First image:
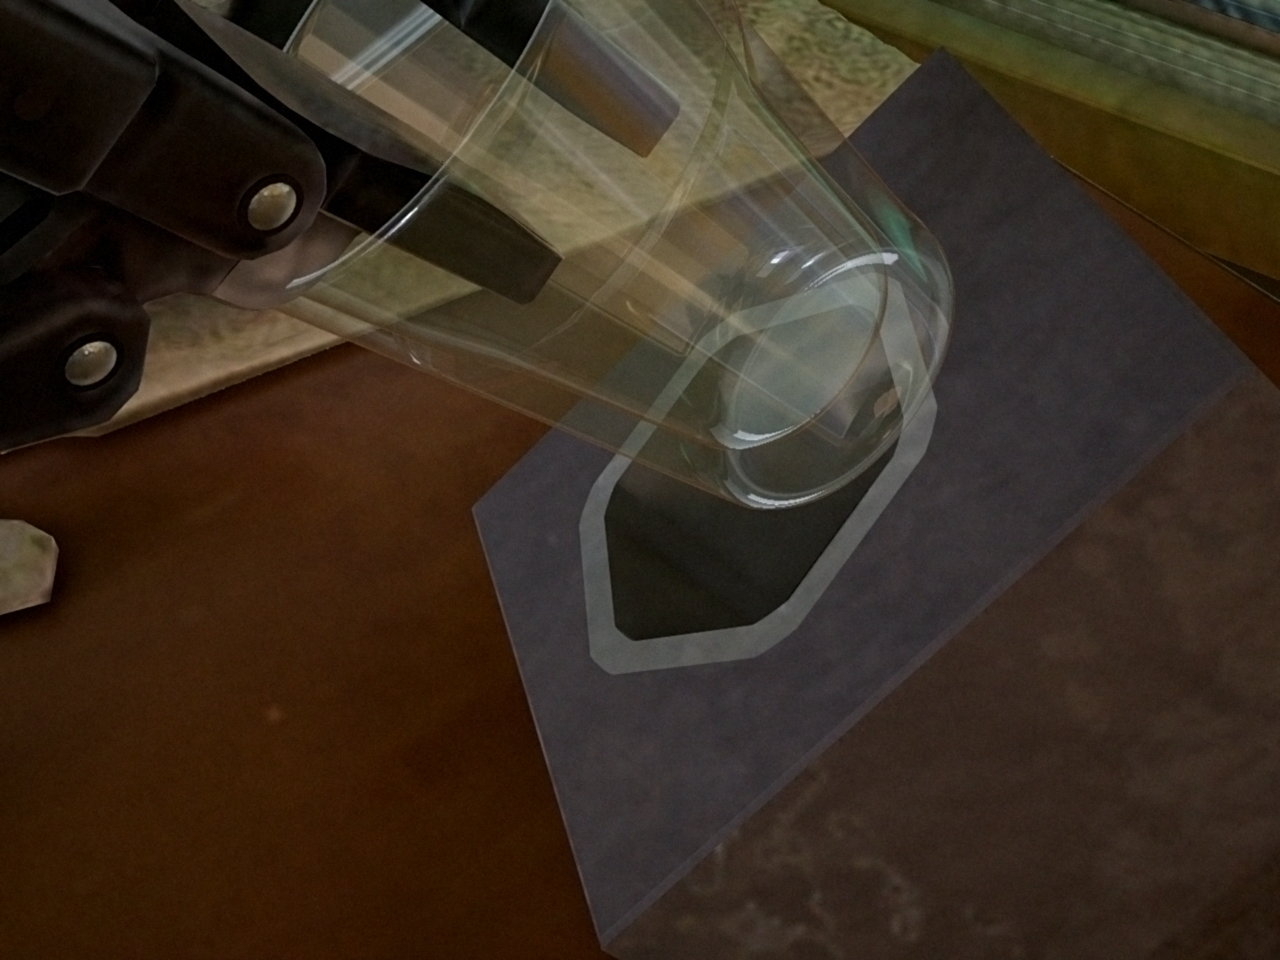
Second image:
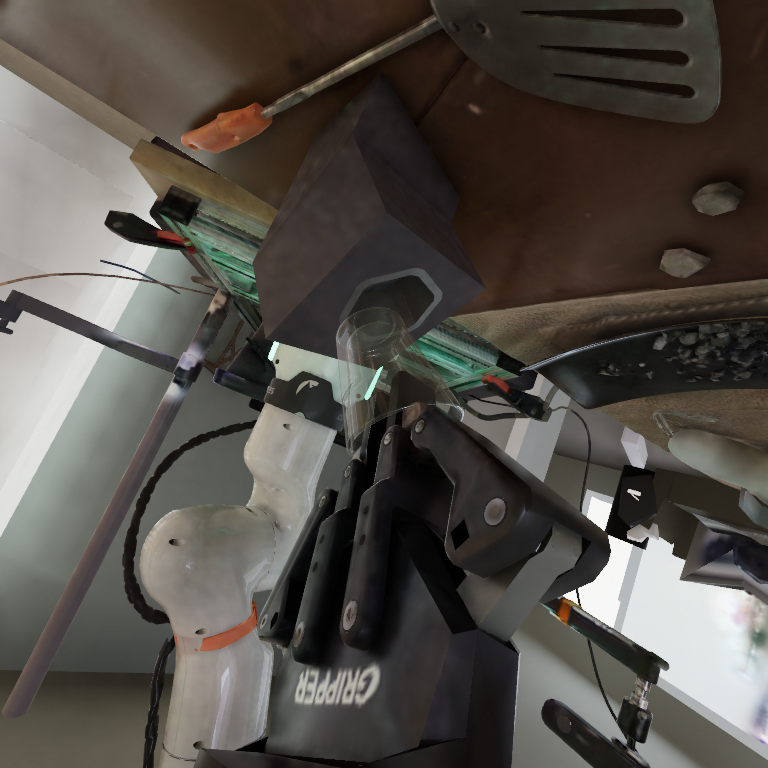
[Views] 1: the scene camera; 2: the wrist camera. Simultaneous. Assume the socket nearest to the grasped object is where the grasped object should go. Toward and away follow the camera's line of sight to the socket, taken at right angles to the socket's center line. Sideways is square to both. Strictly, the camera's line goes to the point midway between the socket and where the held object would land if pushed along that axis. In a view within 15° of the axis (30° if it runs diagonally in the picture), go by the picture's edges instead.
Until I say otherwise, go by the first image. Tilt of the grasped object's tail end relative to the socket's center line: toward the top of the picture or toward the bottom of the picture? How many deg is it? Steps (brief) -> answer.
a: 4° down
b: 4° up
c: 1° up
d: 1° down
Leading end at (832, 369)
50 mm back along its center line: (491, 118)
If it were straight, that would be at (506, 87)
The difference has a component of 34.2 px toward the bottom of the picture
At about 10.44 px/mm, that's 34.2 / 10.44 = 3.3 mm
Its tail end leans asin(3.3 / 50) = 4° that way, so its leading end points toward the top of the picture
Final answer: a
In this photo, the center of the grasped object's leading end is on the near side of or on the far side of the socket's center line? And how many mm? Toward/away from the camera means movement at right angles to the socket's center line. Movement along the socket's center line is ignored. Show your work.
The first image: leading end at (832, 369), socket at (743, 470)
The second image: leading end at (368, 330), socket at (391, 308)
Let g be the gap along the axis, d the offset away from the first image's camera, and s the offset downward in the first image
s ≈ -14.9 mm
In the first image it looks -0.7 mm out along the axis: 0.83 g + 0.55 d + 0.02 s = -0.7
In the second image it looks -15.1 mm across the axis (right is positive): 0.66 d + 0.75 s = -15.1
Solving: g = 3.5 mm, d = -5.9 mm
Final answer: Near side, 5.9 mm
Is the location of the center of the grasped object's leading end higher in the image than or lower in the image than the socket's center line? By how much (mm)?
Higher, 14.9 mm
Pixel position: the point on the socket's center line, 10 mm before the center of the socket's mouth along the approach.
(685, 423)
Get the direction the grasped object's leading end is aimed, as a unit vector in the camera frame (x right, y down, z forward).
[0.71, 0.45, 0.55]
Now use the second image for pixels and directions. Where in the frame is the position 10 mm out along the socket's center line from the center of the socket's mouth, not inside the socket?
(397, 324)
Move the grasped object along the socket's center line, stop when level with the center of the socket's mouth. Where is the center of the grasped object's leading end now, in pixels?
(367, 325)
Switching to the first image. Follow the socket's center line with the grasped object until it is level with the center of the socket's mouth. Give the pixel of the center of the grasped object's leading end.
(852, 387)
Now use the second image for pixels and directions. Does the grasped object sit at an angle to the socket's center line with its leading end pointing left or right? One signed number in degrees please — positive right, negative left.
-1
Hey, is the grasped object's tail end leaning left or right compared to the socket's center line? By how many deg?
Right, 1°
